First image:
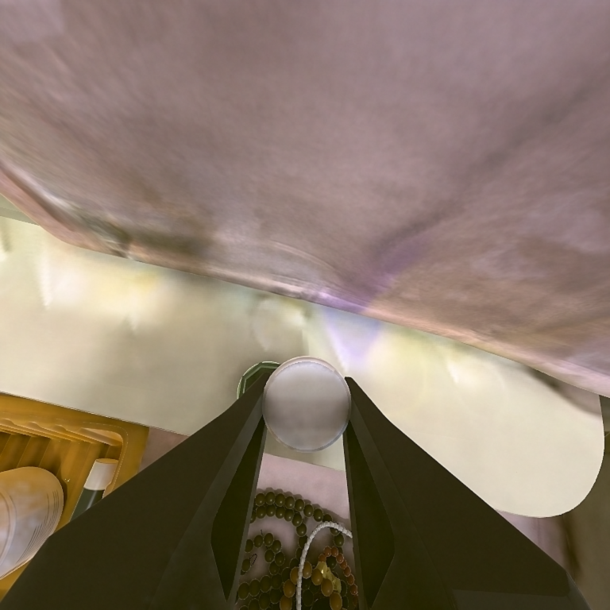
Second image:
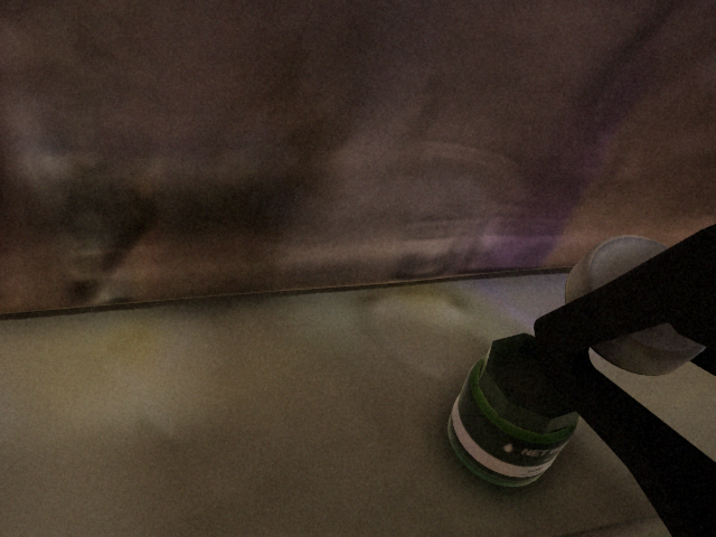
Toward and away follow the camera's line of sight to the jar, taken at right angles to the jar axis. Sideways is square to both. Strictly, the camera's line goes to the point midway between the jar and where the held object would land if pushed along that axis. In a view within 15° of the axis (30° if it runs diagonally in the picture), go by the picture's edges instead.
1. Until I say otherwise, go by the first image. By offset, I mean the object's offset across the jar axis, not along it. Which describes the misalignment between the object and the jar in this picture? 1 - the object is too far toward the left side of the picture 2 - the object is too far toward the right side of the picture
2
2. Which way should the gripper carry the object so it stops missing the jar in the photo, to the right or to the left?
It should carry it to the left.
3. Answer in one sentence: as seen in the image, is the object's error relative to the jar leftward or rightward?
Its error is rightward.
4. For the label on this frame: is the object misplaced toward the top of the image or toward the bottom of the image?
Bottom
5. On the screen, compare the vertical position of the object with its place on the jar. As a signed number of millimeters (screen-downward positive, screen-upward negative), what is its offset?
+4 mm
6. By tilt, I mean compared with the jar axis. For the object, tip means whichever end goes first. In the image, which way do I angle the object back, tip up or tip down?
Tip down
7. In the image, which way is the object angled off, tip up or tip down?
Tip up
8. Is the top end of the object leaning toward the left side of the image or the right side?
Left side
